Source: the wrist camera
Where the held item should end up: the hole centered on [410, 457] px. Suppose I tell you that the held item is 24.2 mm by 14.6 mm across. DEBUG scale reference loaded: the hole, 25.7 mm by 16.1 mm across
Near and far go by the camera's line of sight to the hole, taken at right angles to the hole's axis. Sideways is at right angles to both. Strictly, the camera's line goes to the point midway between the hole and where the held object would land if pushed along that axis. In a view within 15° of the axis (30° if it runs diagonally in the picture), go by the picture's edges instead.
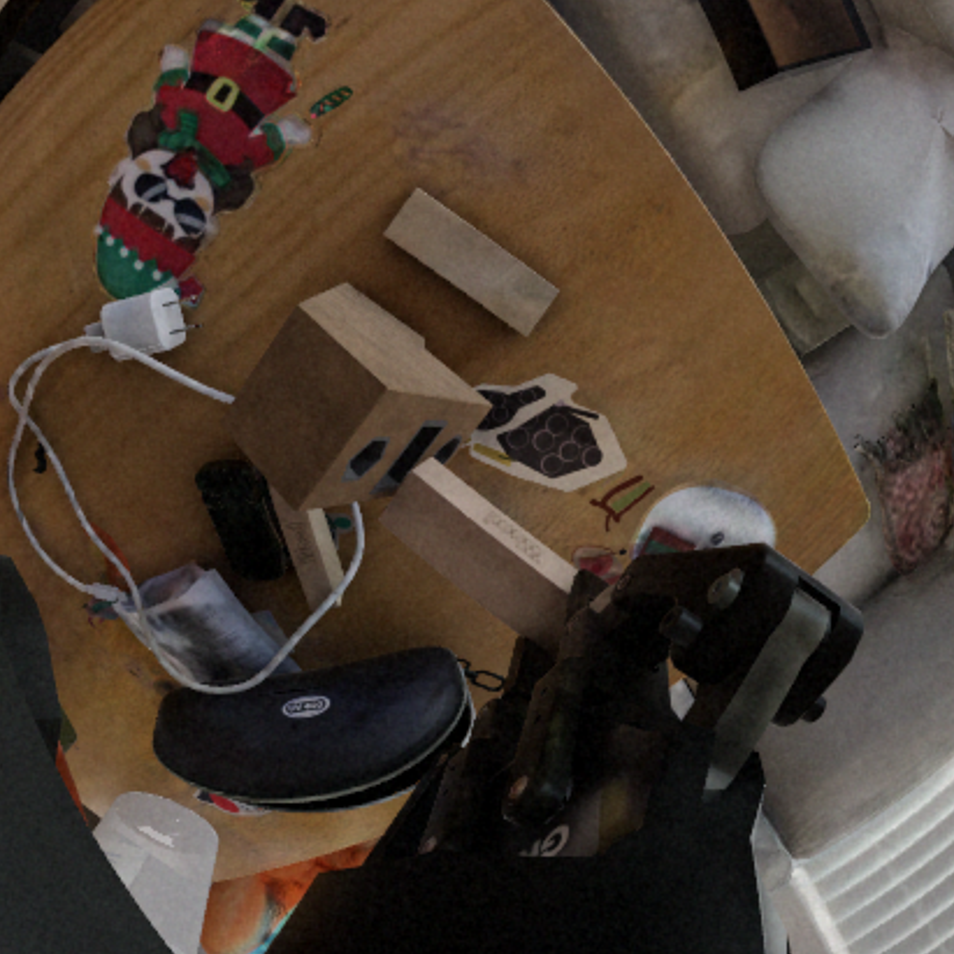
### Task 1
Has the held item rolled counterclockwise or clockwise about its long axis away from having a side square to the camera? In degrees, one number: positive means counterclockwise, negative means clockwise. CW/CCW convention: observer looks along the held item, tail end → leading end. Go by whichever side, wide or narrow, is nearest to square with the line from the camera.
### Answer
35
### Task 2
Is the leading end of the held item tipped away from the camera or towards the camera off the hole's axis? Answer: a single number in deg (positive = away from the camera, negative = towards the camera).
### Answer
-7
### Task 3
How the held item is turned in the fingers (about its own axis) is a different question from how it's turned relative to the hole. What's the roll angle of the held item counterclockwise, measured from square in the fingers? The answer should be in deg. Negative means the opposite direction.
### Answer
12
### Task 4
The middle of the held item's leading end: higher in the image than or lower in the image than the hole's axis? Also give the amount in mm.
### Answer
Lower, 8.7 mm
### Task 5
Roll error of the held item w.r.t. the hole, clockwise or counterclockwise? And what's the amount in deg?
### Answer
Counterclockwise, 15°
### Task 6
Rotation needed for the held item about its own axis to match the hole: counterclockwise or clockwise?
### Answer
Clockwise
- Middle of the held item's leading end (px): (404, 488)
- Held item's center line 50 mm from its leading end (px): (523, 584)
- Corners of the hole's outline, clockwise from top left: (423, 426), (443, 427), (398, 484), (375, 488)
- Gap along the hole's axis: 4.2 mm
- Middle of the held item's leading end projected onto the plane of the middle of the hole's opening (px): (395, 479)
